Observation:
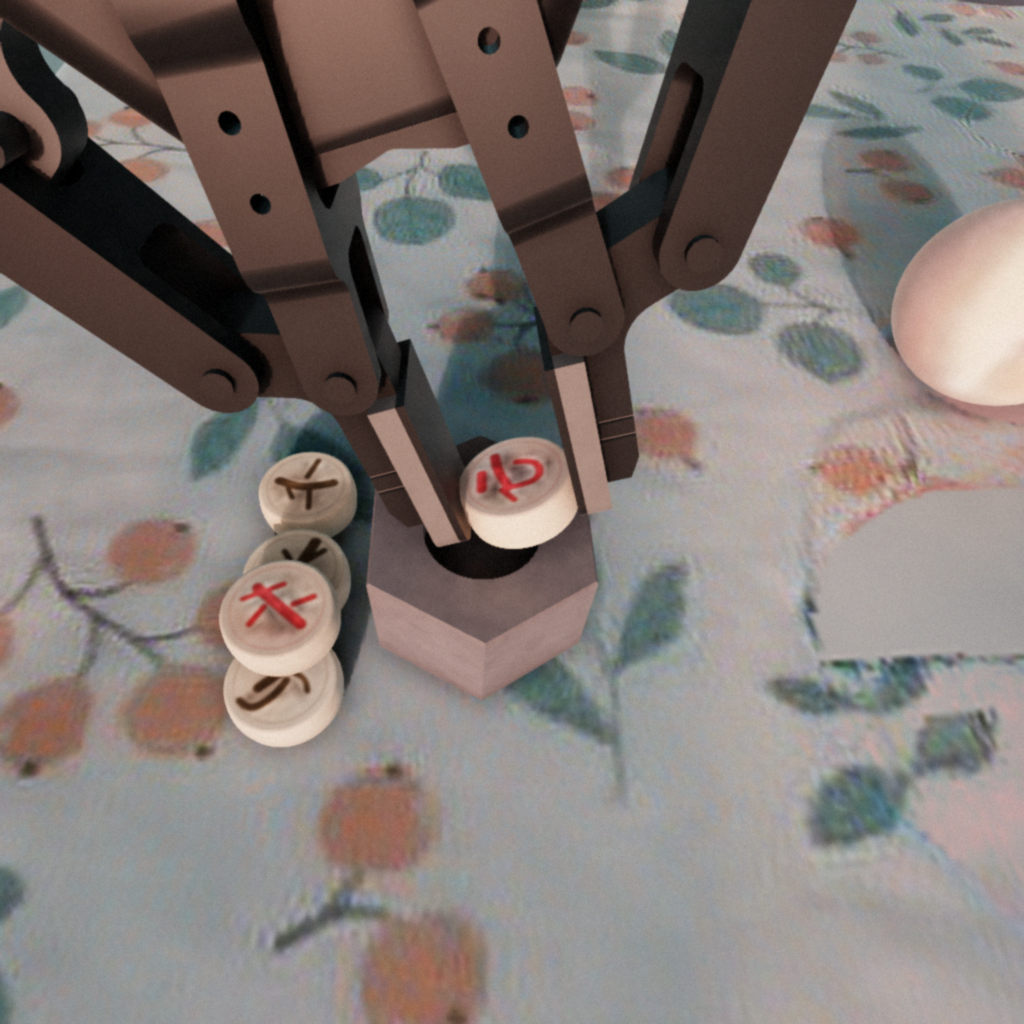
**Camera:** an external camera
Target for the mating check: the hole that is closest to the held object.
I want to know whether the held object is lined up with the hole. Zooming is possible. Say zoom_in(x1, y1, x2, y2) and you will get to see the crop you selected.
zoom_in(370, 340, 680, 650)
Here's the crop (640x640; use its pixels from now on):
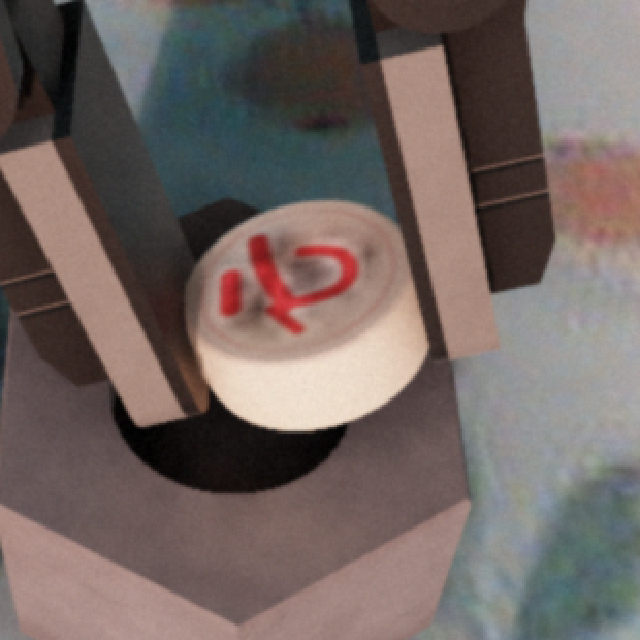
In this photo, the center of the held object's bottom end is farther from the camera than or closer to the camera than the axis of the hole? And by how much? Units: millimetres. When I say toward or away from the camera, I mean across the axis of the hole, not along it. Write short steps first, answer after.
Bottom at (319, 345), hole at (232, 388)
Gap along the axis ≈ 5.0 mm
Pushed straight in, it lands at (315, 372)
Its miss has a component of 23.0 px farther from the camera
Scale that way ≈ 7.6 px/mm
Offset = 23.0 / 7.6 = 3.0 mm
So: 3.0 mm farther
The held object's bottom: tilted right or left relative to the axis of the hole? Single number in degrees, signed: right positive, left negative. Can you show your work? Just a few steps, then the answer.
Bottom at (319, 345)
10 mm back along its center line: (296, 277)
If it were straight, that would be at (327, 286)
The difference has a component of 30.8 px left
At about 9.97 px/mm, that's 30.8 / 9.97 = 3.1 mm
Its rear end leans asin(3.1 / 10) = 18° that way, so its bottom points right
So: 18
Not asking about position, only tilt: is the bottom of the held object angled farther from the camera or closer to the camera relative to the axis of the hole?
closer
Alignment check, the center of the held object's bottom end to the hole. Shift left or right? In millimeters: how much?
8.8 mm left
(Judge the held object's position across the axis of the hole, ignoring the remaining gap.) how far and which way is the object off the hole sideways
8.8 mm right
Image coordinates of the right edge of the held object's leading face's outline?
(434, 330)
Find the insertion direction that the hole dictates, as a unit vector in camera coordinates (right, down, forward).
[-0.06, 0.58, 0.81]
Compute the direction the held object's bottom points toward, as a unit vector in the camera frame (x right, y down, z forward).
[0.24, 0.67, 0.70]
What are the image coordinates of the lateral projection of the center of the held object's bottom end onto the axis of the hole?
(233, 360)
